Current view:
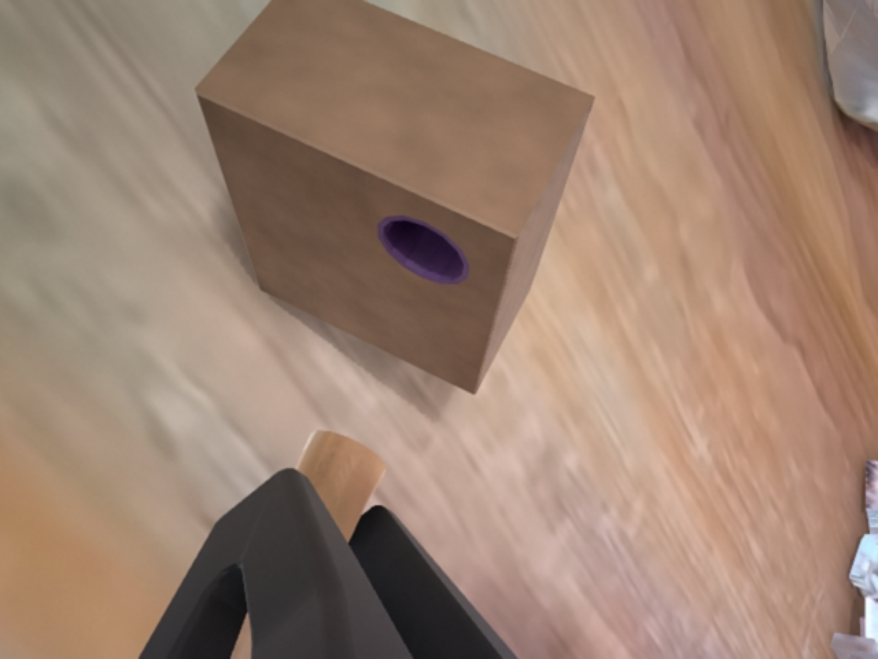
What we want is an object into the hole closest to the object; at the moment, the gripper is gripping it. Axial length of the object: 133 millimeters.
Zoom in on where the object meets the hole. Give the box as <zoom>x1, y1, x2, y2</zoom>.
<zoom>170, 160, 590, 580</zoom>
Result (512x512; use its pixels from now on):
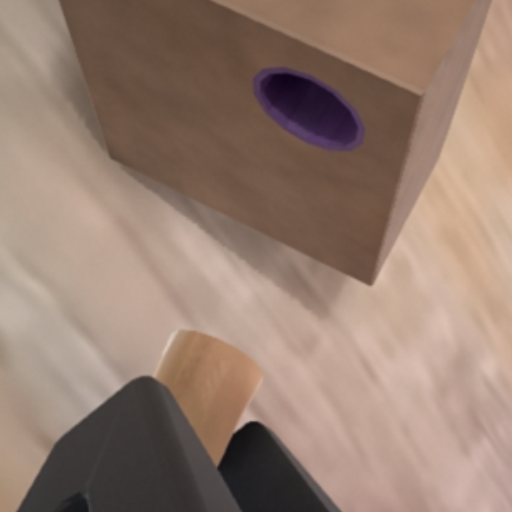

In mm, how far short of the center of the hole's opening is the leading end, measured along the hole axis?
34.3 mm

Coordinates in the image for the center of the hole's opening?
(308, 110)

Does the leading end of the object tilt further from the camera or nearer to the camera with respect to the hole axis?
further

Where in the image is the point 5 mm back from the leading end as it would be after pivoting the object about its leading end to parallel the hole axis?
(195, 394)

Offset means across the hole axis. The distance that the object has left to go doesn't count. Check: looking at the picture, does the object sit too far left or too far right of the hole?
Too far right

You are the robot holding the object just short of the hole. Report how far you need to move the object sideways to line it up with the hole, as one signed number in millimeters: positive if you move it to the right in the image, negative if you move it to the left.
-5.9 mm

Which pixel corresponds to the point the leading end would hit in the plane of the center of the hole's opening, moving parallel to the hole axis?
(347, 132)

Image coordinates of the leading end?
(217, 356)

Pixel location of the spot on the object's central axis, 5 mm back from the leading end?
(198, 394)

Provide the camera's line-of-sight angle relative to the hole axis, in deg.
62 degrees

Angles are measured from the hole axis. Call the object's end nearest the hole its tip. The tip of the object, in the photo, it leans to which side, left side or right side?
left

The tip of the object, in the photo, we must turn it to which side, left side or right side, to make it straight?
right

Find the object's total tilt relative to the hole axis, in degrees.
6 degrees
